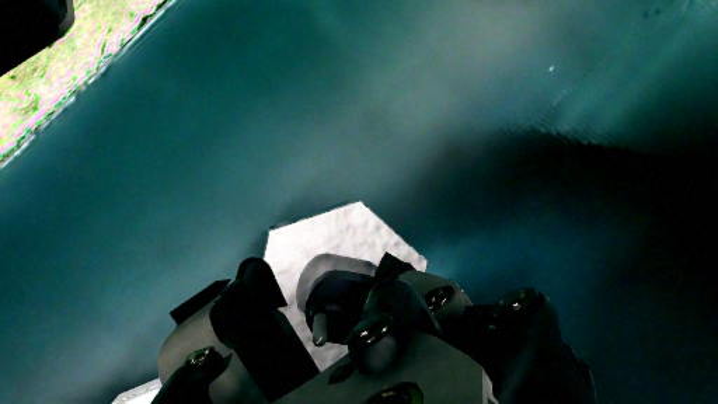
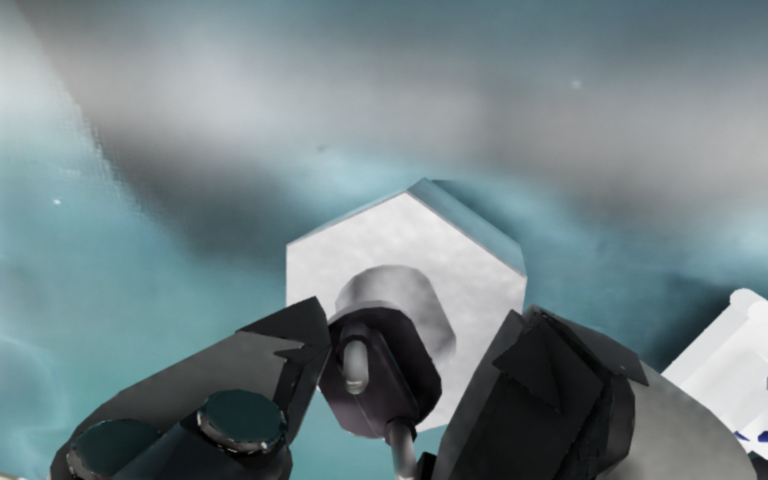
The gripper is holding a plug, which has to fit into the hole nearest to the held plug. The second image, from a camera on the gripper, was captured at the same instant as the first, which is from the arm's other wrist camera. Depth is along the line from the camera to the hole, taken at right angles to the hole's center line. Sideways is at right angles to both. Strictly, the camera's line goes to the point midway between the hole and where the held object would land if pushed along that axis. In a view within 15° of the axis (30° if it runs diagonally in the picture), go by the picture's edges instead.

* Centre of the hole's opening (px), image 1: [341, 293]
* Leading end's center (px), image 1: [348, 303]
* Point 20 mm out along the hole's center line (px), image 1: [348, 303]
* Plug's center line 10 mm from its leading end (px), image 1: [350, 318]
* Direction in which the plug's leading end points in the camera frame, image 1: [-0.05, -0.27, 0.96]
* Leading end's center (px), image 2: [375, 362]
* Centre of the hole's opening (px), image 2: [394, 326]
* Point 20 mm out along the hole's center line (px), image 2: [375, 363]
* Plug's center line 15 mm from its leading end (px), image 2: [378, 395]
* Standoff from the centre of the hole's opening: 20.0 mm
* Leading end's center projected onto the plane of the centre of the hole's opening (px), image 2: [394, 325]
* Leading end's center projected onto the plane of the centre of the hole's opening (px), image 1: [341, 293]
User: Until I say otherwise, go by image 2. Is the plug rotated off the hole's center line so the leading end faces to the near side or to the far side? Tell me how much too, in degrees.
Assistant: 12 degrees to the far side
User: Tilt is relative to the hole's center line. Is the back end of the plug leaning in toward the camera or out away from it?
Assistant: toward
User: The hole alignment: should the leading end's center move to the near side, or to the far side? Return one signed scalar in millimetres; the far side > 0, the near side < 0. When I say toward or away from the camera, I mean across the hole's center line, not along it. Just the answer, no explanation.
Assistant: 0.2
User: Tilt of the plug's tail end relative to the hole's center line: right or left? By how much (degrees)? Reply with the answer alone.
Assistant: 13 degrees right
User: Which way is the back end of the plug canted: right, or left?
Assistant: It's canted right.
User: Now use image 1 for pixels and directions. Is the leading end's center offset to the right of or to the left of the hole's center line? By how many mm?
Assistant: 0.2 mm right
